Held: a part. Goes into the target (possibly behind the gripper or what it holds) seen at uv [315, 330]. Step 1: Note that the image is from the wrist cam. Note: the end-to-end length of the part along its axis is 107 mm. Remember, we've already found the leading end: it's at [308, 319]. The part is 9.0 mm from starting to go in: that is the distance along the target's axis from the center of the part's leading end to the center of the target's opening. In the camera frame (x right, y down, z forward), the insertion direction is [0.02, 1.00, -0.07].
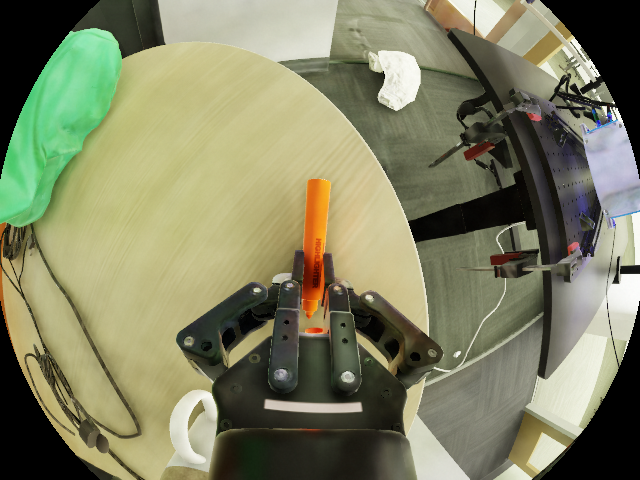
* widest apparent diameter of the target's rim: 15 px
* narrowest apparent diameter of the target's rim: 5 px
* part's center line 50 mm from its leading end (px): [313, 256]
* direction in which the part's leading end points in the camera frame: [-0.07, 1.00, 0.01]
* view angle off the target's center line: 71°
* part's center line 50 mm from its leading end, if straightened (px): [307, 255]
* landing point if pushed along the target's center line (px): [309, 330]

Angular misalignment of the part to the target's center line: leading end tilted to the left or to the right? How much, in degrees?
left, 5°

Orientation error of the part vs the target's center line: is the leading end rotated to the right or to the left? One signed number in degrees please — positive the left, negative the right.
5

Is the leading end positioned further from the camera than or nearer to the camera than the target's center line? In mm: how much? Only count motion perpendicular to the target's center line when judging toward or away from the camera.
Can't tell exactly from this view: probably between 5.0 mm nearer and 6.0 mm further. A closer look or another angle would help.

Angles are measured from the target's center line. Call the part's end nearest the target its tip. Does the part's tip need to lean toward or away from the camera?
It needs to lean toward the camera.

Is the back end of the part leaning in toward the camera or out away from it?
toward

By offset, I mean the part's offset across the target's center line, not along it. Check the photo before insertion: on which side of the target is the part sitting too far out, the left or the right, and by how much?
The left, 4.8 mm

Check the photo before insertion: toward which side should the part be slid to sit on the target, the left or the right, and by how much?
The right, 4.8 mm
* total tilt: 7°
